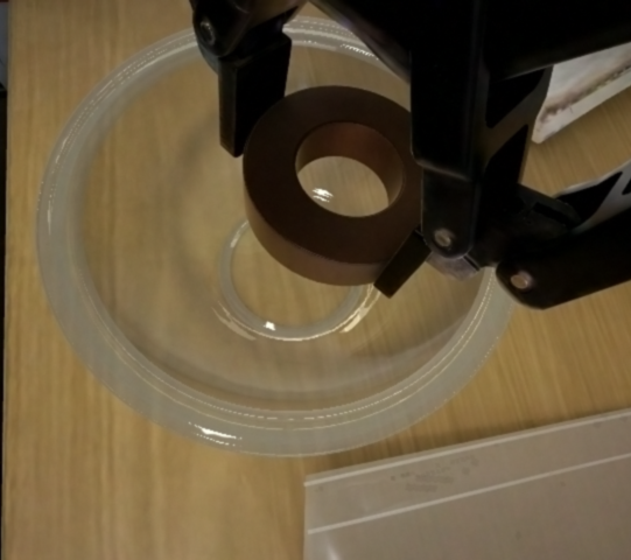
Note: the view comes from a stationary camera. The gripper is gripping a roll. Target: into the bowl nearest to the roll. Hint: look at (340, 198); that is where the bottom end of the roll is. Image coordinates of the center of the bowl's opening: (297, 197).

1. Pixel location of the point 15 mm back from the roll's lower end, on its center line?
(348, 174)
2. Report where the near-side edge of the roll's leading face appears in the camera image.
(328, 286)
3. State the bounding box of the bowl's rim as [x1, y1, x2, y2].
[67, 30, 502, 422]
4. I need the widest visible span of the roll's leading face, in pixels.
190 px
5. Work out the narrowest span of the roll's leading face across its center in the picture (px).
161 px
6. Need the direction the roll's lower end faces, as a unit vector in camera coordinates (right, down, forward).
[-0.19, 0.36, 0.91]
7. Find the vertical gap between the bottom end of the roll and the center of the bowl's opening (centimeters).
1.00 cm
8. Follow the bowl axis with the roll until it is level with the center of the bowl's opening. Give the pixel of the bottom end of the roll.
(336, 211)
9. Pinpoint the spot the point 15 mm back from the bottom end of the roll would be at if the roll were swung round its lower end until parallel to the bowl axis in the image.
(345, 175)
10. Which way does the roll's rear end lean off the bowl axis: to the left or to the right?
right
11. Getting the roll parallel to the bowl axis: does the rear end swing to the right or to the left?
left
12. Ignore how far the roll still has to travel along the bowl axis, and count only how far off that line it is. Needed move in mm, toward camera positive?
-3.2 mm
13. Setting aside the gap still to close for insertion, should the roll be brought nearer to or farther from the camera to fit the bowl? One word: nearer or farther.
farther
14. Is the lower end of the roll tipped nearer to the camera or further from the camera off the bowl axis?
nearer
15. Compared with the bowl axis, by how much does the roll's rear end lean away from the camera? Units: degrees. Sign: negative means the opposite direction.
+3.4
